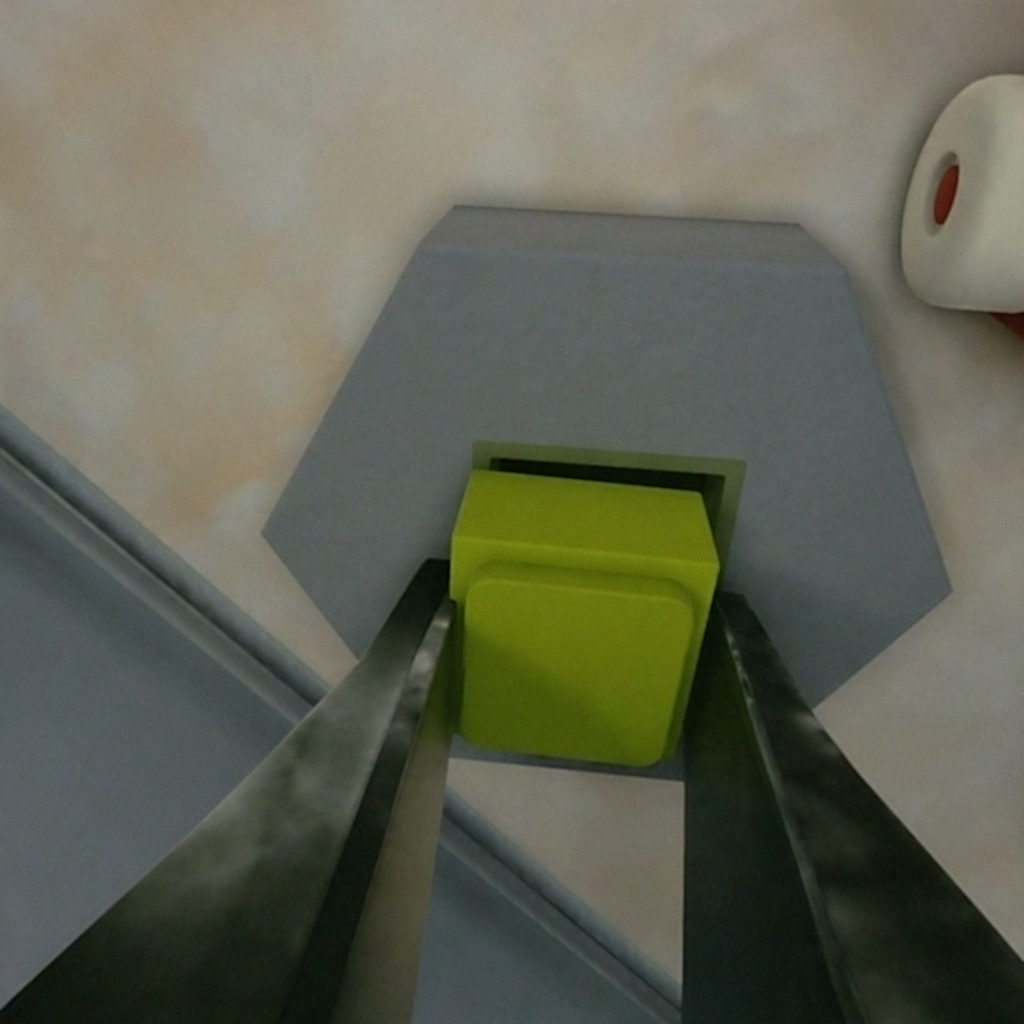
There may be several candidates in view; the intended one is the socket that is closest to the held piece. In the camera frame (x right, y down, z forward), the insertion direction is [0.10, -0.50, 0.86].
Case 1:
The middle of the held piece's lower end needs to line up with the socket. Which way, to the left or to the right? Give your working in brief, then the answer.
Leading end at (574,575), socket at (596,563)
Gap along the axis ≈ 1.0 mm
Pushed straight in, it lands at (574,571)
Its miss has a component of 21.9 px to the left
Scale that way ≈ 6.77 px/mm
Offset = 21.9 / 6.77 = 3.2 mm
=> right
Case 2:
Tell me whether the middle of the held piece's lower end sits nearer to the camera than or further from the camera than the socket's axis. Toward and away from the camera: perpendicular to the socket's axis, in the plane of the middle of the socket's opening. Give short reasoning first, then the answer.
Leading end at (574,575), socket at (596,563)
Gap along the axis ≈ 1.0 mm
Pushed straight in, it lands at (574,571)
Its miss has a component of 8.8 px further from the camera
Scale that way ≈ 5.6 px/mm
Offset = 8.8 / 5.6 = 1.6 mm
=> further
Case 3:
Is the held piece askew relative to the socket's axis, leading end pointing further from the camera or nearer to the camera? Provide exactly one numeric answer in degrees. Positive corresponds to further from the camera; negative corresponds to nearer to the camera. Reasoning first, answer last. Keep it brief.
If it were straight, the held piece would be seen about 35° from end-on
It's seen about 33° from end-on
Its tail end leans 35 - 33 = 2° nearer to the camera, so its leading end points further from the camera
=> +2
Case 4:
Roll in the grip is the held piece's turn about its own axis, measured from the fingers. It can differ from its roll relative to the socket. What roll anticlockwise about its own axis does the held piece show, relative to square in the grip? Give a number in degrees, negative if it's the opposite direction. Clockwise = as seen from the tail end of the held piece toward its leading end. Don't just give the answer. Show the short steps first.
Across its leading end, its midline runs from (467,563) to (681,587)
Square in the fingers, that would run from (467,565) to (682,585)
So it's rolled about 1° clockwise
=> -1
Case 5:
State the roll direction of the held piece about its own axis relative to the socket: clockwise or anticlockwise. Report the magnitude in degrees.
clockwise, 2 degrees
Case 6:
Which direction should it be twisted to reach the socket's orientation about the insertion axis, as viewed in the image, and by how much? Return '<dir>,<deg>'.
counterclockwise,2
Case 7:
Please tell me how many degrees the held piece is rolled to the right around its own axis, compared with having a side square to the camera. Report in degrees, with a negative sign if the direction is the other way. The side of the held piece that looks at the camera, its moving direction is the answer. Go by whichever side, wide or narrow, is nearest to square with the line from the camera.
+4
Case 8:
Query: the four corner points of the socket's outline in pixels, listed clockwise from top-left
(489,456), (726,475), (691,658), (485,639)
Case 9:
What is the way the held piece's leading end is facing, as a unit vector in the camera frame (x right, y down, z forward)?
[0.09, -0.47, 0.88]
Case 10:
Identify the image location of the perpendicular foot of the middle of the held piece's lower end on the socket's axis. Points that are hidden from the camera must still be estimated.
(596,567)
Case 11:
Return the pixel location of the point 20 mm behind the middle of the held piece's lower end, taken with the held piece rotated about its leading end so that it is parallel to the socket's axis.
(568,665)
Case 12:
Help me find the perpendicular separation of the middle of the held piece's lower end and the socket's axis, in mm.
3.6 mm
